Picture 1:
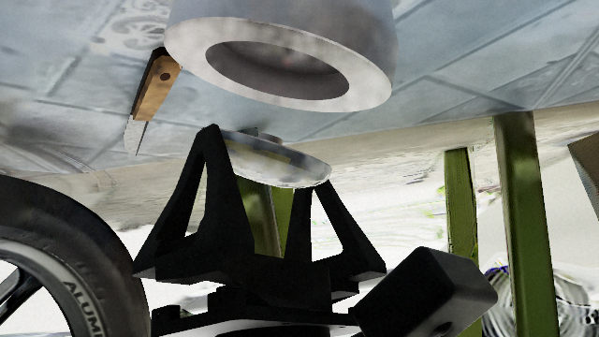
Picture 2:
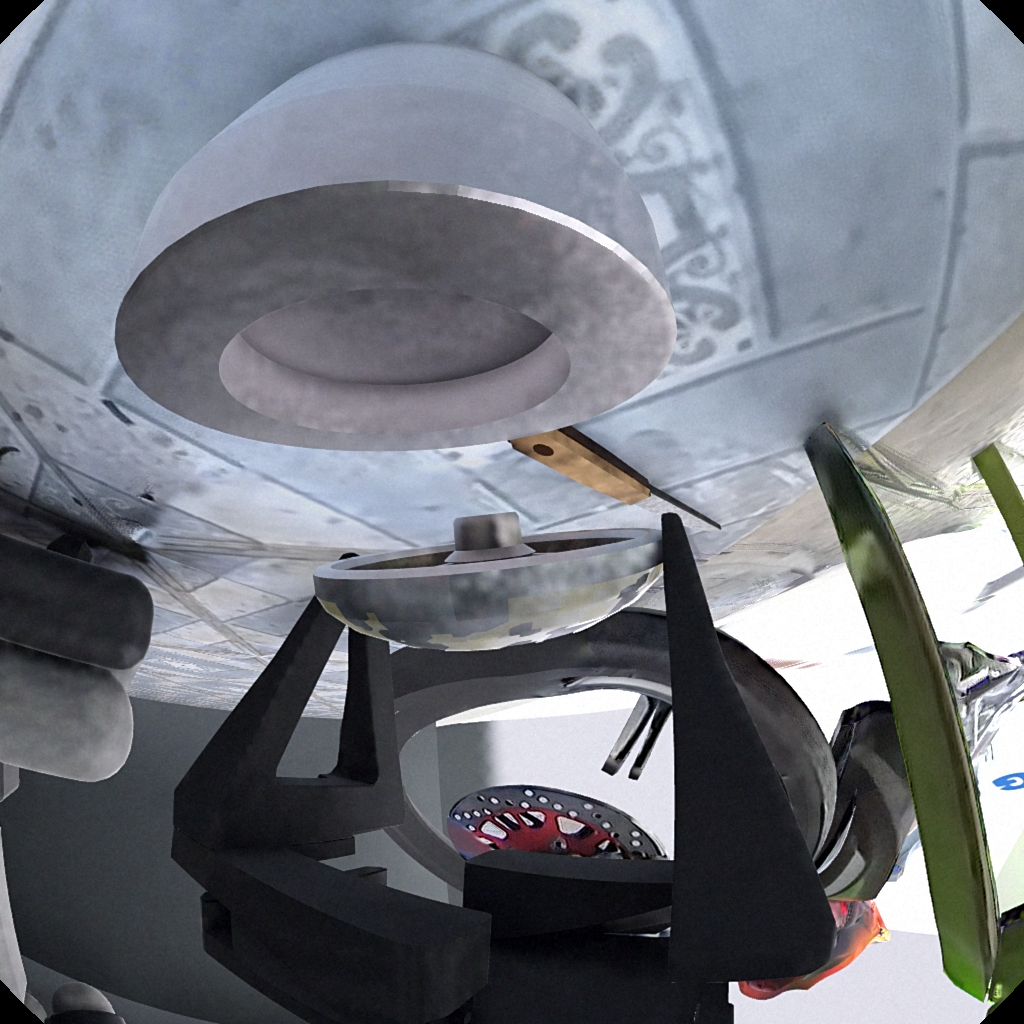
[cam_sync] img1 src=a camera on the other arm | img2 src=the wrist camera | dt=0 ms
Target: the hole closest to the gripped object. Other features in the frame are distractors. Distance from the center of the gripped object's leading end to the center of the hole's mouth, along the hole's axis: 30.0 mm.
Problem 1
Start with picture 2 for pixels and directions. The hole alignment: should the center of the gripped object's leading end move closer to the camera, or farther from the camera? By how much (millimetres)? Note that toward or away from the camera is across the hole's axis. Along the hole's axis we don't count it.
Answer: 2 mm closer
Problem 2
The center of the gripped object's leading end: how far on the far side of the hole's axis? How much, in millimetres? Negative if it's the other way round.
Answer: 2
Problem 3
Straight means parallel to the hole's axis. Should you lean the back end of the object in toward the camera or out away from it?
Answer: toward
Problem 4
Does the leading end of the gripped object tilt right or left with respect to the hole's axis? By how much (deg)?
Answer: 4° left
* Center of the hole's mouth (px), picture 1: (277, 73)
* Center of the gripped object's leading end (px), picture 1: (271, 136)
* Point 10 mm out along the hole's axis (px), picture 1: (273, 91)
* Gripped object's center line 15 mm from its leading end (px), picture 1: (263, 161)
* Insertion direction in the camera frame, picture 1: [0.21, -0.96, 0.17]
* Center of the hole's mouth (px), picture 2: (394, 384)
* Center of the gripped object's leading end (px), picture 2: (485, 514)
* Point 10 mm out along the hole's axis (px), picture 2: (394, 426)
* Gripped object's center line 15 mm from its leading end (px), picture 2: (493, 582)
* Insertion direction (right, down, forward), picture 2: [-0.06, -0.99, 0.12]
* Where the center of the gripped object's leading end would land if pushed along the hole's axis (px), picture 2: (479, 385)
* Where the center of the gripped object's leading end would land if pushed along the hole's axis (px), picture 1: (282, 86)
